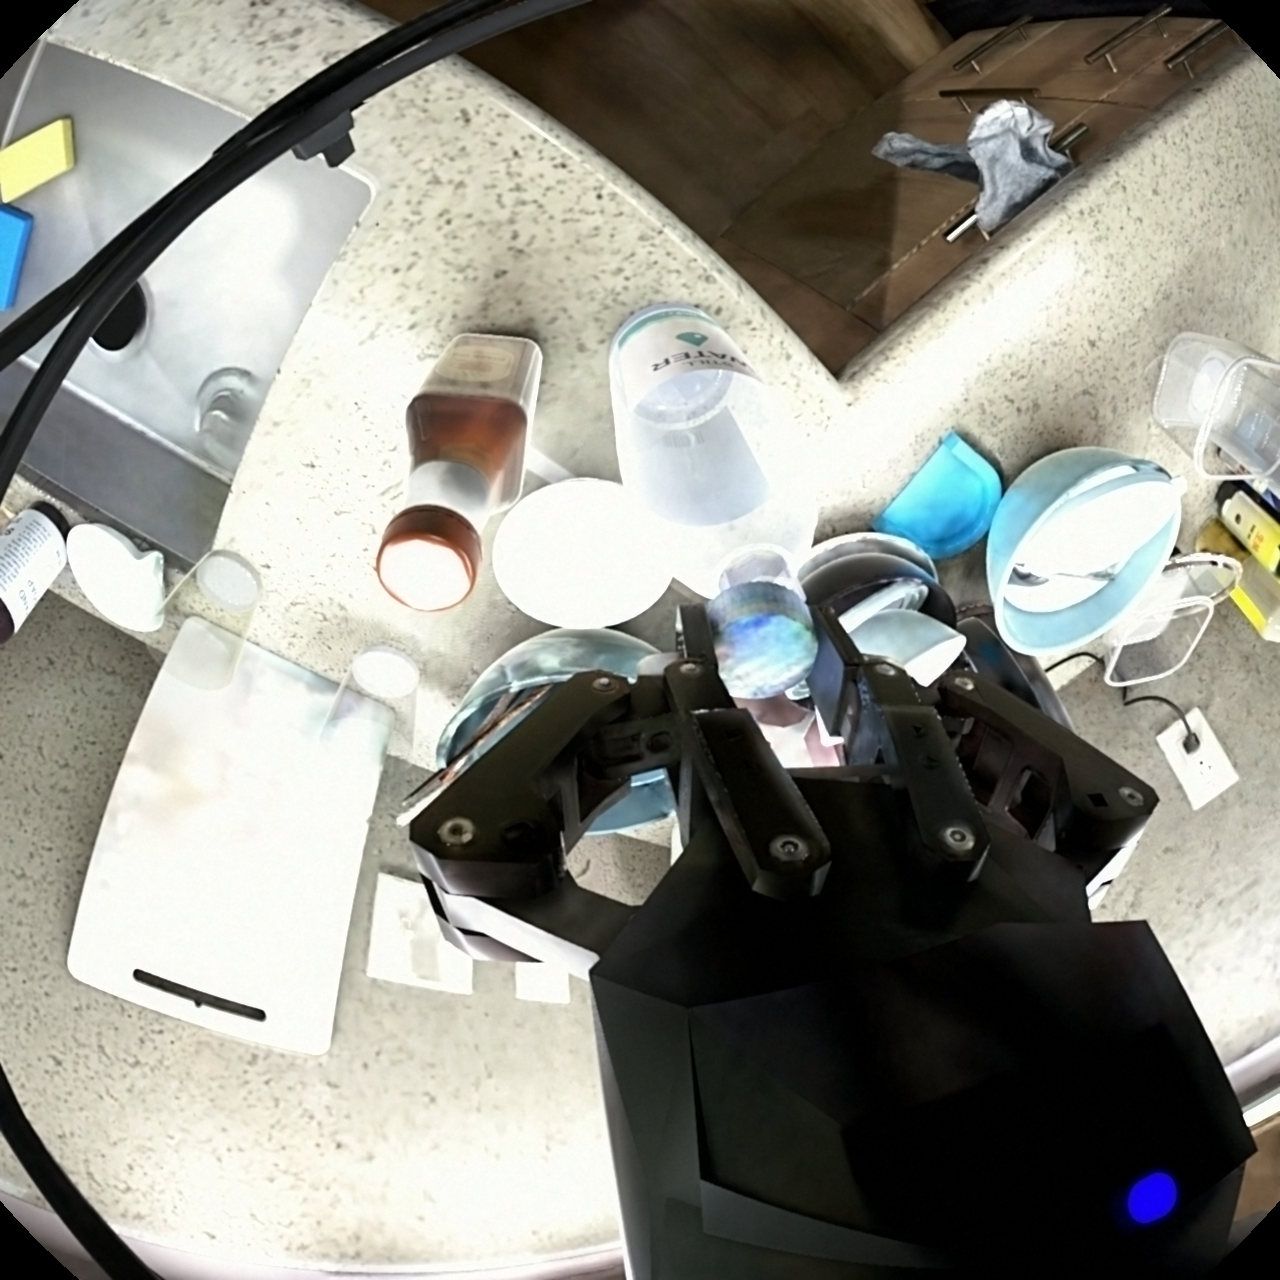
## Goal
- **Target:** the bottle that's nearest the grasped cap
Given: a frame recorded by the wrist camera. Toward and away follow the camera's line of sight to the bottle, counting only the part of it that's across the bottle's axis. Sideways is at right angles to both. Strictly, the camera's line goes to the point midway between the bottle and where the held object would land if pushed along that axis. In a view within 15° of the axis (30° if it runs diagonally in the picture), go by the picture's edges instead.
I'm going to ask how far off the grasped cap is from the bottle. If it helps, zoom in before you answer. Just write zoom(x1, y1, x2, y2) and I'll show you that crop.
zoom(580, 440, 850, 710)
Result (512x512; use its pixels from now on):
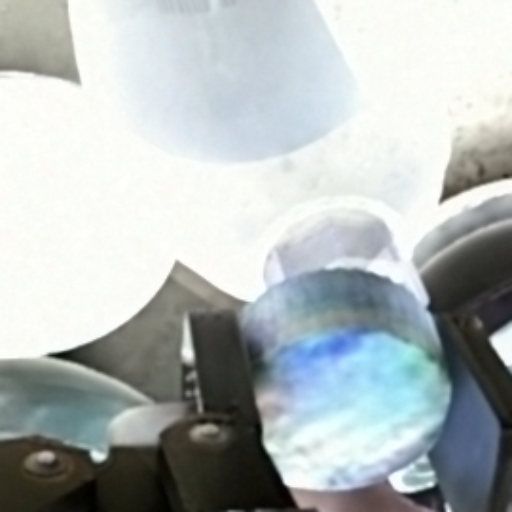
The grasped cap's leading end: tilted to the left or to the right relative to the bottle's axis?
right
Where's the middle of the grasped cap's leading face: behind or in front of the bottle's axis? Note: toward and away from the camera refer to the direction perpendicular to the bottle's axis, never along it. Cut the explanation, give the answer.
in front
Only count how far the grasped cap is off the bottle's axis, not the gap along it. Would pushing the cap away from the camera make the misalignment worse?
No
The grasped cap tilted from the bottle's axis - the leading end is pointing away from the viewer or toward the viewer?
away
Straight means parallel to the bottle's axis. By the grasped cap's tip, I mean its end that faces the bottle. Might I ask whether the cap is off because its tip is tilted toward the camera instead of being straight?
No
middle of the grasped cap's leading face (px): (330, 353)
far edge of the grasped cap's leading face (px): (354, 426)
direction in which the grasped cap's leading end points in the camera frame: [0.01, -0.66, 0.75]
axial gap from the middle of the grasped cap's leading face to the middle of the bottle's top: 16.7 mm
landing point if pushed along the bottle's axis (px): (307, 282)
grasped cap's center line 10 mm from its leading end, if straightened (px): (344, 400)
